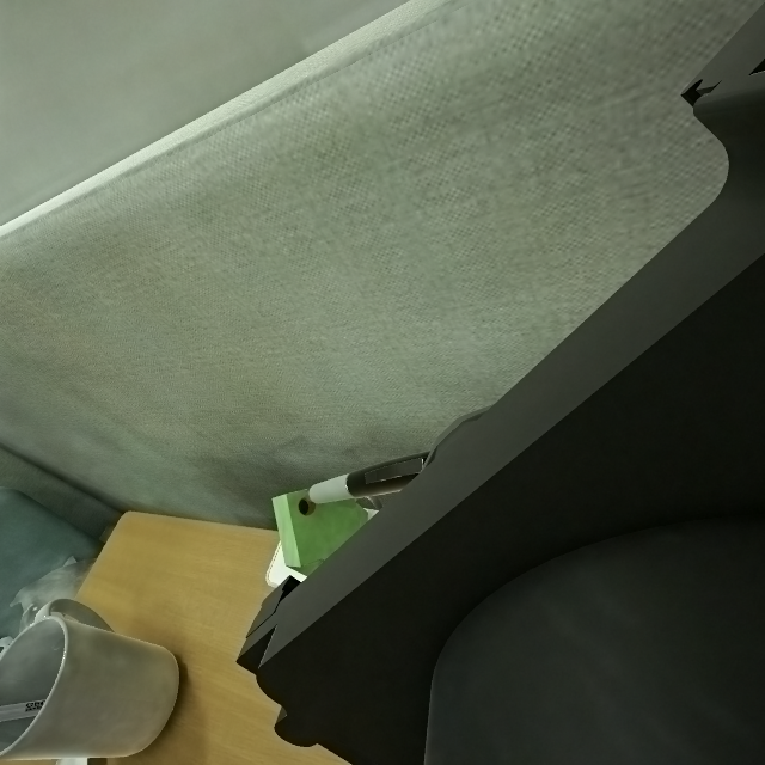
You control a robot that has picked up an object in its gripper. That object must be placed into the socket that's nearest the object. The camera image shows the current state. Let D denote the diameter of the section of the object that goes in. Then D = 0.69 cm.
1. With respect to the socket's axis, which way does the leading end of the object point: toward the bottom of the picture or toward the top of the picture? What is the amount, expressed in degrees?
up, 0.5°
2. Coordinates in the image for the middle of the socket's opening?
(307, 506)
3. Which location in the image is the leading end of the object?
(306, 496)
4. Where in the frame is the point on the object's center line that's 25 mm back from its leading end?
(322, 492)
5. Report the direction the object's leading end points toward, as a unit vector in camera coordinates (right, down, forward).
[-0.48, 0.29, 0.83]
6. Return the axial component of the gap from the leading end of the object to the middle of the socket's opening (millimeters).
2.5 mm
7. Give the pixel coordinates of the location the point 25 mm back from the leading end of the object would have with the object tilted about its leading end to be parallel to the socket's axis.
(322, 492)
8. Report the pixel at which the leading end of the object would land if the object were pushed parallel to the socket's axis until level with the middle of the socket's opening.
(304, 497)
